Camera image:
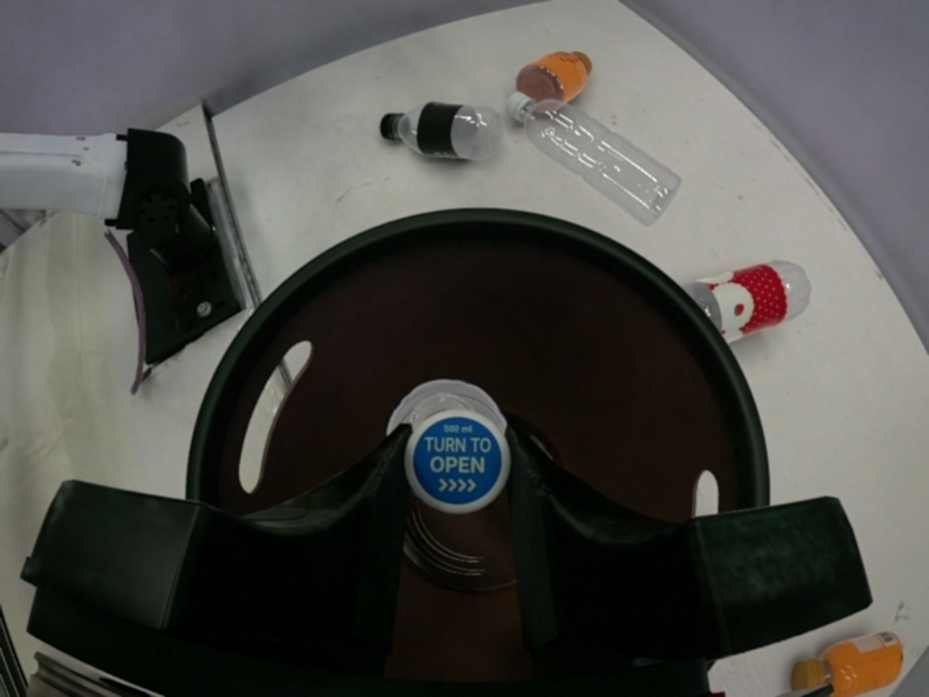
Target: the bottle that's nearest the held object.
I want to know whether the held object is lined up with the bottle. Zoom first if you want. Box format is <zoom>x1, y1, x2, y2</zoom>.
<zoom>320, 330, 560, 570</zoom>
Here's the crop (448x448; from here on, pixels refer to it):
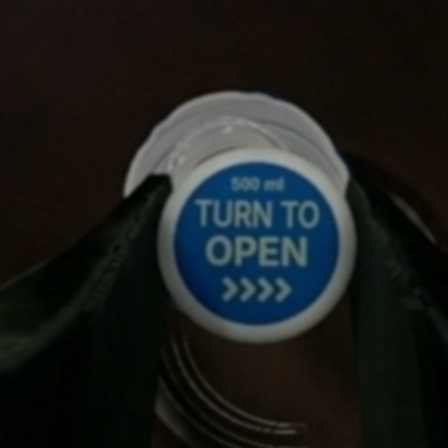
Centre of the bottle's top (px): [227, 174]
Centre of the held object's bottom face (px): [258, 250]
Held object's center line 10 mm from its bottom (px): [257, 245]
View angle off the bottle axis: 11 deg
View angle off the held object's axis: 4 deg
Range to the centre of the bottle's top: 17.7 cm
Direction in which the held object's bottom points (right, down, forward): [0.01, 0.31, 0.95]
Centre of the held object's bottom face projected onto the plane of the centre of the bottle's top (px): [262, 263]
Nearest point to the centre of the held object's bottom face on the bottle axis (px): [215, 143]
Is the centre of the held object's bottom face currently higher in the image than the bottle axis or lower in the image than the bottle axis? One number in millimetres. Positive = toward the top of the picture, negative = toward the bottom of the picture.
-18
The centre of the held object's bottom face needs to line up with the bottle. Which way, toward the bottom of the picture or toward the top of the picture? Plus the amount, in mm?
18 mm up
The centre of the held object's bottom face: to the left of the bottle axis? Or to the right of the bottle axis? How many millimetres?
7 mm right
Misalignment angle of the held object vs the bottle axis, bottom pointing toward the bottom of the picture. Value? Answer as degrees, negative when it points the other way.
-1
